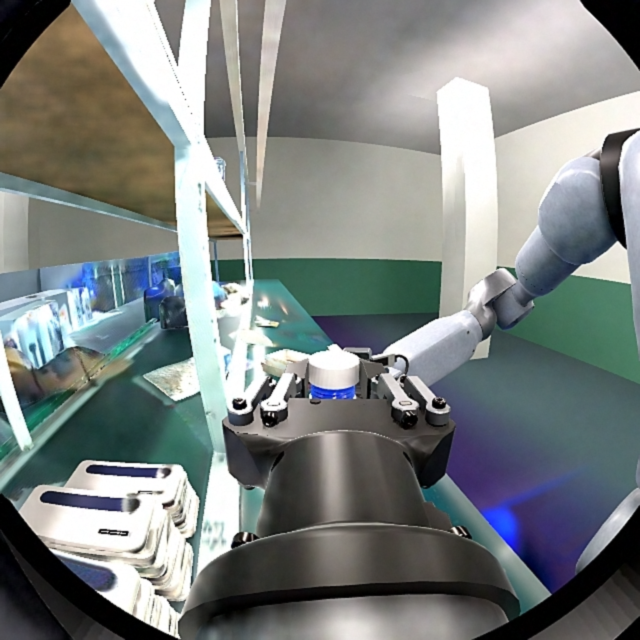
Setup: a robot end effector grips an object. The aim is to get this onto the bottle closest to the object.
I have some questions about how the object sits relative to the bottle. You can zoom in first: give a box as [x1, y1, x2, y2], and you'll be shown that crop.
[280, 320, 380, 420]
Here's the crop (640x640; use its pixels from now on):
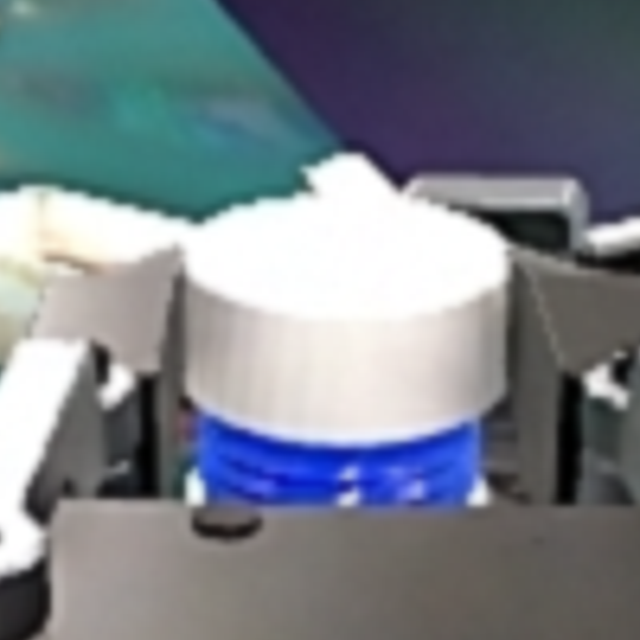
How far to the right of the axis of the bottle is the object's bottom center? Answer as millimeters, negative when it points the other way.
0.3
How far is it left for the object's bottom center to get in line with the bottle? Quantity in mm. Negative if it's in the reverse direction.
0.3
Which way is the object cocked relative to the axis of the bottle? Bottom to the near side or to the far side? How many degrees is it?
far side, 2°
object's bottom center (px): (343, 374)
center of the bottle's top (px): (339, 393)
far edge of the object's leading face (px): (344, 312)
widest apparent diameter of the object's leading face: 332 px
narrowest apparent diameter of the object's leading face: 132 px
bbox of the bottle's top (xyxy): [205, 345, 474, 447]
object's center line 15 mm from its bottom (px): (345, 248)
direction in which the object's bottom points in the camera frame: [-0.01, 0.97, 0.23]
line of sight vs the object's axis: 66°
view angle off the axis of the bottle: 68°
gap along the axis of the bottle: 3.0 mm
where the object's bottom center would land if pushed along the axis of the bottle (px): (342, 399)
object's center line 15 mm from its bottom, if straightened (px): (345, 246)
